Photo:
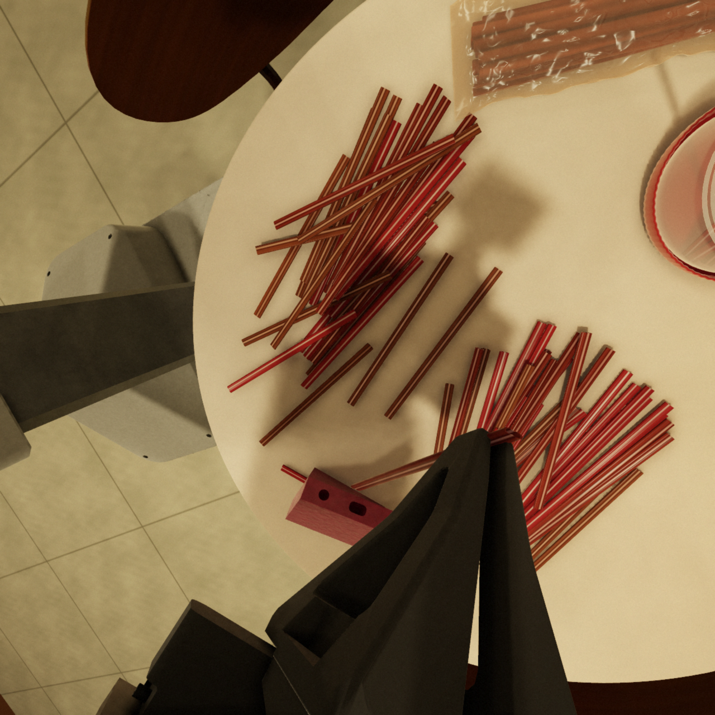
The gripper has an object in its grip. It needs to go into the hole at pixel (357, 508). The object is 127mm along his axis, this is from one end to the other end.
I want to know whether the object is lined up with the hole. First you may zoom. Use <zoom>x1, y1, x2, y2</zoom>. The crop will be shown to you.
<zoom>300, 440, 400, 540</zoom>
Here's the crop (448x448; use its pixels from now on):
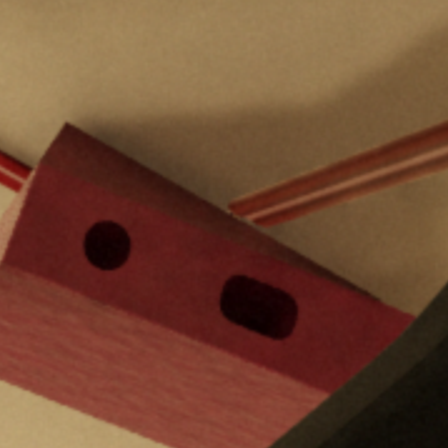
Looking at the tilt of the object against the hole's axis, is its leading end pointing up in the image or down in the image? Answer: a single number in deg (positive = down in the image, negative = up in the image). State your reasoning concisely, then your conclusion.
Leading end at (250,213)
50 mm back along its center line: (423,153)
If it were straight, that would be at (397,77)
The difference has a component of 71.5 px down in the image
At about 9.96 px/mm, that's 71.5 / 9.96 = 7.2 mm
Its rear end leans asin(7.2 / 50) = 8° that way, so its leading end points up in the image
Final answer: -8
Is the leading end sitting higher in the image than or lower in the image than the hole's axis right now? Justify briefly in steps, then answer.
Leading end at (250,213), hole at (259,307)
Gap along the axis ≈ 22.7 mm
Pushed straight in, it lands at (199,260)
Its miss has a component of 42.1 px up in the image
Scale that way ≈ 7.86 px/mm
Offset = 42.1 / 7.86 = 5.4 mm
Final answer: higher
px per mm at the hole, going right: 7.3
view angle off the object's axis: 21 degrees
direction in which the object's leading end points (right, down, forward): [-0.34, 0.40, 0.85]
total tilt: 9 degrees
